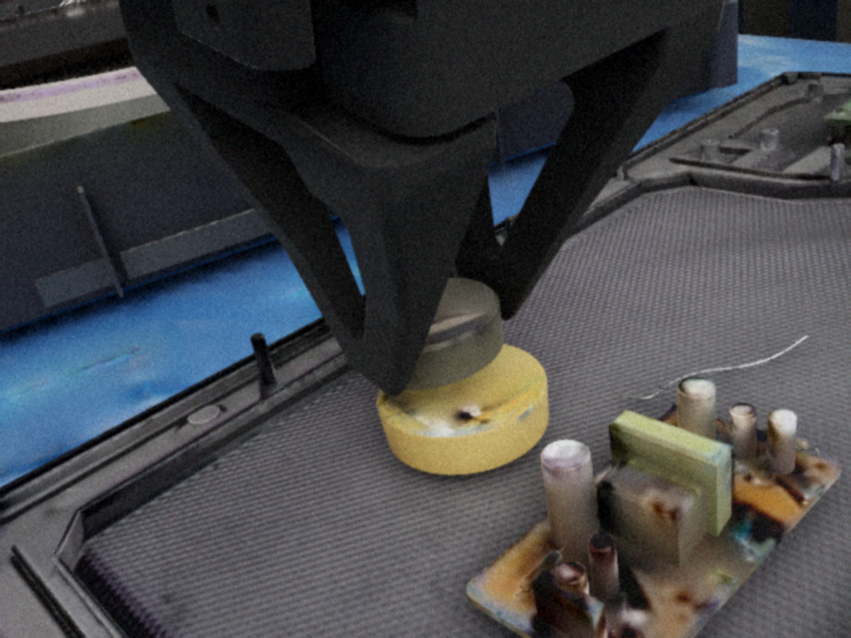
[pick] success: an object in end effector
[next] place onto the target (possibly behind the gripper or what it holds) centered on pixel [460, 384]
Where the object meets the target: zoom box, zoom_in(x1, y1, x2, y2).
zoom_in(270, 210, 640, 580)
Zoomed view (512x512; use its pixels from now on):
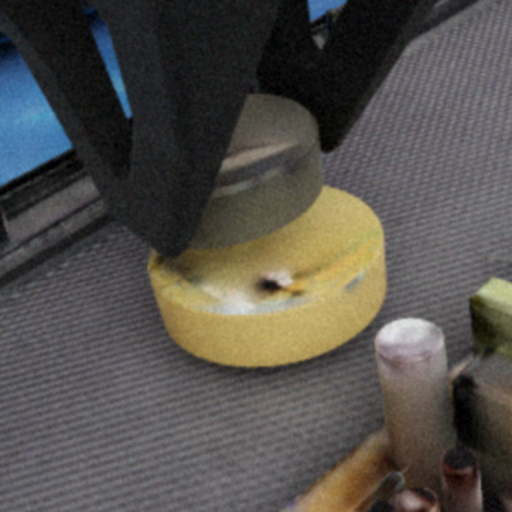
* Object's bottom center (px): (228, 194)
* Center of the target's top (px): (263, 242)
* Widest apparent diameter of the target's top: 240 px
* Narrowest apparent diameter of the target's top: 129 px
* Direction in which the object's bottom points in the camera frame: [0.22, 0.86, 0.45]
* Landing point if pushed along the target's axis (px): (238, 243)
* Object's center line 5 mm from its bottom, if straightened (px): (223, 168)

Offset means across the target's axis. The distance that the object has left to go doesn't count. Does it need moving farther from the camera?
No.

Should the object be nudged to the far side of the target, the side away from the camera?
No

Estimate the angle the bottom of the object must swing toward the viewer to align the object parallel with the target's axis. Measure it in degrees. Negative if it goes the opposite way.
-1

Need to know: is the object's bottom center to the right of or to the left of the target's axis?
Left

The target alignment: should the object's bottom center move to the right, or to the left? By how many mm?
4 mm right

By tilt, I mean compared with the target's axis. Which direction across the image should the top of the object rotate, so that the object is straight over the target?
Right
